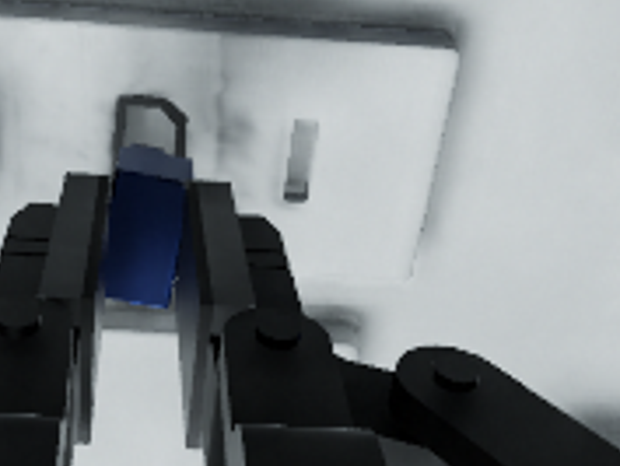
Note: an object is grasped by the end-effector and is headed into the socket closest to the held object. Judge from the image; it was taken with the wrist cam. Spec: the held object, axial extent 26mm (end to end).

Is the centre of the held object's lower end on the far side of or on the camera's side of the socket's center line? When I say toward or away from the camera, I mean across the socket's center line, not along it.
Far side

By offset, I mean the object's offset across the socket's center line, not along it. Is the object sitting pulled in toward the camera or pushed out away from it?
Pushed out away from the camera, 2.3 mm.
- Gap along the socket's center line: 12.8 mm
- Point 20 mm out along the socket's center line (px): [145, 199]
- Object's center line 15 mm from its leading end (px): [144, 220]
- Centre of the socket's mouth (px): [148, 153]
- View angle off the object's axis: 16.6°

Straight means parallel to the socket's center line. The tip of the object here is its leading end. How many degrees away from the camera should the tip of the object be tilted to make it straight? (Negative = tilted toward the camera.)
-9.2°

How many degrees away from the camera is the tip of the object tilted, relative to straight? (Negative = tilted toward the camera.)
9.2°
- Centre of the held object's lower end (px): [146, 194]
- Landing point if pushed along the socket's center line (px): [149, 164]
